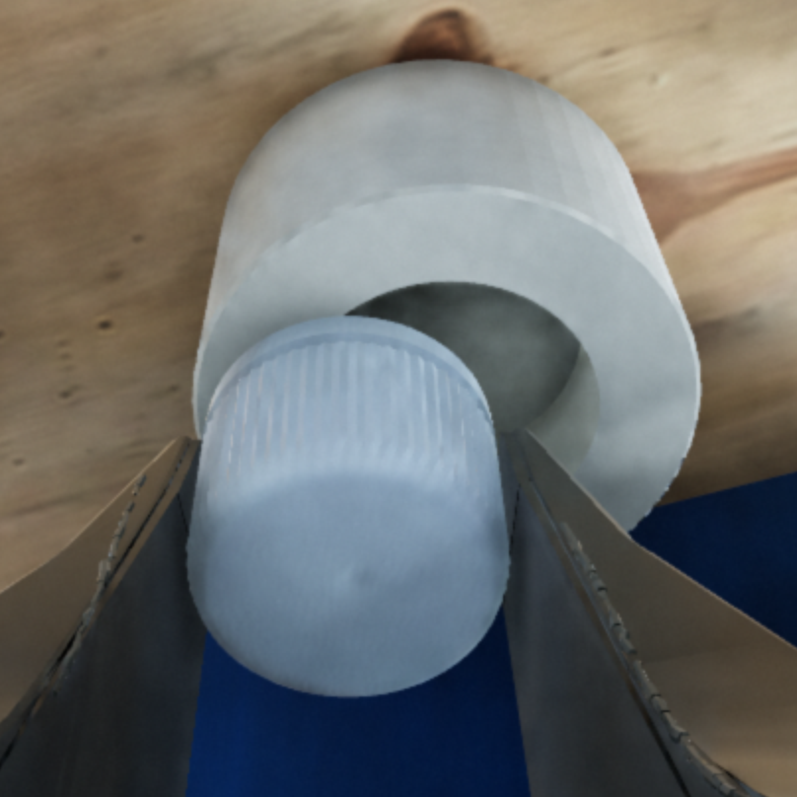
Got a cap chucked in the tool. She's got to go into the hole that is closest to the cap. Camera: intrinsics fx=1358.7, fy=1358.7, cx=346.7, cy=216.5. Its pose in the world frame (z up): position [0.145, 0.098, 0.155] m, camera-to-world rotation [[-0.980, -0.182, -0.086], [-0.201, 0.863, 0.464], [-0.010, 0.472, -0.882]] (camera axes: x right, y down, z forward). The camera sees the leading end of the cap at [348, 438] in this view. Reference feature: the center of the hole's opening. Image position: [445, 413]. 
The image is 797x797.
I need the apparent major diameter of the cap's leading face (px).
287
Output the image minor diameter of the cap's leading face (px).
234
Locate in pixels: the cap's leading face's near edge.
[341, 315]
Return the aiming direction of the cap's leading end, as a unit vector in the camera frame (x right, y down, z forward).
[0.01, -0.45, 0.89]
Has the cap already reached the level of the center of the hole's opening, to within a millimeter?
Yes
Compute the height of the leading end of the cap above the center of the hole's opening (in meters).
0.0007
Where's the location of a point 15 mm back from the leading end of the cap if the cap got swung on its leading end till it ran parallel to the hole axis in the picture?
[347, 530]
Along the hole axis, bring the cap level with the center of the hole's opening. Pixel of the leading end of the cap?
[348, 434]
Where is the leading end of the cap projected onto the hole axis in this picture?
[446, 417]
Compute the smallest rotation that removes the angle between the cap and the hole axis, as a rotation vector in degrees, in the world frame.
[-1, 0, 0]
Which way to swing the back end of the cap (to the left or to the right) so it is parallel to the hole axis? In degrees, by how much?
0 degrees
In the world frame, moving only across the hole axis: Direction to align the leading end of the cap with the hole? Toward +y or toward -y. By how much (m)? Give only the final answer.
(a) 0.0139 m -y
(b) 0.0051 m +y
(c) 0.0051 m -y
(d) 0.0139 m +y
c
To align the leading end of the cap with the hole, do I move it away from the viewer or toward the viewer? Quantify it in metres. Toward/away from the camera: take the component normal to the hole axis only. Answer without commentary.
0.0025 m toward
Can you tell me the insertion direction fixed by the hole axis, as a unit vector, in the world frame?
[0.00, 0.00, -1.00]
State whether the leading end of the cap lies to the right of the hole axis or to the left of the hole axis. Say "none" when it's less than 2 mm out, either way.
Left
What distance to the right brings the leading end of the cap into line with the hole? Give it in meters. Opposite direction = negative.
0.0108
